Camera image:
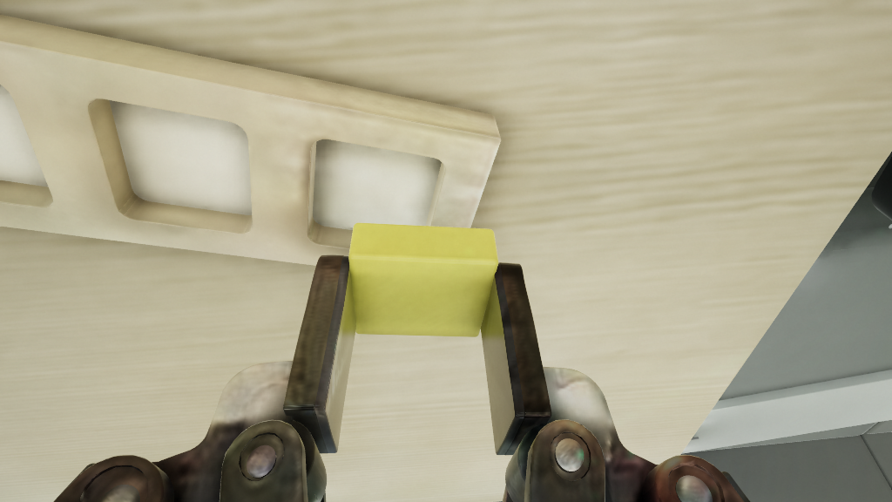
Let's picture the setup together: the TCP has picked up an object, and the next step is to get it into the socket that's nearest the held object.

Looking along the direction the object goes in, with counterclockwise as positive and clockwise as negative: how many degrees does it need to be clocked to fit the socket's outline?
-8°
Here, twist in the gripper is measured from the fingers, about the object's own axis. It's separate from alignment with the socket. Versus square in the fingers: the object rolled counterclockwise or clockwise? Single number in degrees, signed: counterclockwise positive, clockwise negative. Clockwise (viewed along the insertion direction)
-1
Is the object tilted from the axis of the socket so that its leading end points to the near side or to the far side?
Near side
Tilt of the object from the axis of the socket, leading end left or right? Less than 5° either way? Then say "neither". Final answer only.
neither
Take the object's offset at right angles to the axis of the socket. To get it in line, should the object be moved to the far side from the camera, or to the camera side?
To the camera side, 0.9 mm.
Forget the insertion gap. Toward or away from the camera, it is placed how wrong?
Too far away from the camera
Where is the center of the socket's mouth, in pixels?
x=373, y=204
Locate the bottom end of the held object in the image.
x=421, y=266
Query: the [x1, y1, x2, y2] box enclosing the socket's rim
[306, 135, 448, 259]
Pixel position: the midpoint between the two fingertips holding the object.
x=421, y=280
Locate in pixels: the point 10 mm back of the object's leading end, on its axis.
x=421, y=299
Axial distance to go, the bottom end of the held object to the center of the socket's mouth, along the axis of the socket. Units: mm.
23.7 mm
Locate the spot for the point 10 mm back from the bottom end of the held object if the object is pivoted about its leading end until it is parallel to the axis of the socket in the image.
x=421, y=296
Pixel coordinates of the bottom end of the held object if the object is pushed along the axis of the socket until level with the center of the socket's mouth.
x=420, y=210
